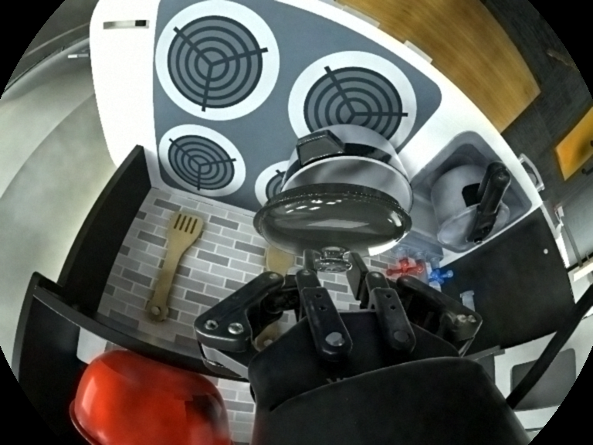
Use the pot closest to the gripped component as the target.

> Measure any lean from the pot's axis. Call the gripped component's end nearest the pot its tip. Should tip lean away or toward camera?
away
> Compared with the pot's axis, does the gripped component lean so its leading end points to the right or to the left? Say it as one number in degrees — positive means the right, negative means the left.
0
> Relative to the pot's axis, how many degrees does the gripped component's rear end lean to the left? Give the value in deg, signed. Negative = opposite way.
0
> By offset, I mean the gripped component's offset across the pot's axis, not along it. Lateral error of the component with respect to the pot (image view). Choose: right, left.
Left
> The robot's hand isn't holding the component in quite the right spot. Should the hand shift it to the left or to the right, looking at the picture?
It should shift it to the right.
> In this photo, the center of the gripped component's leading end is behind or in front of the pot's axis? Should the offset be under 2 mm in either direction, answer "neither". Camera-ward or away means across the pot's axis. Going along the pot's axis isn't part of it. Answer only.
in front
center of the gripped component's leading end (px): (332, 220)
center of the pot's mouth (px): (346, 210)
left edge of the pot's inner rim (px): (283, 211)
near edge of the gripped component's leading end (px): (328, 182)
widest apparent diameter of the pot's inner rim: 128 px
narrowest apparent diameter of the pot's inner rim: 82 px
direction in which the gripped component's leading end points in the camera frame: [0.06, -0.92, 0.38]
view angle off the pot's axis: 52°
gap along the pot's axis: 23 mm
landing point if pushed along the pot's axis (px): (332, 198)
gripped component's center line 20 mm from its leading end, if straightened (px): (332, 242)
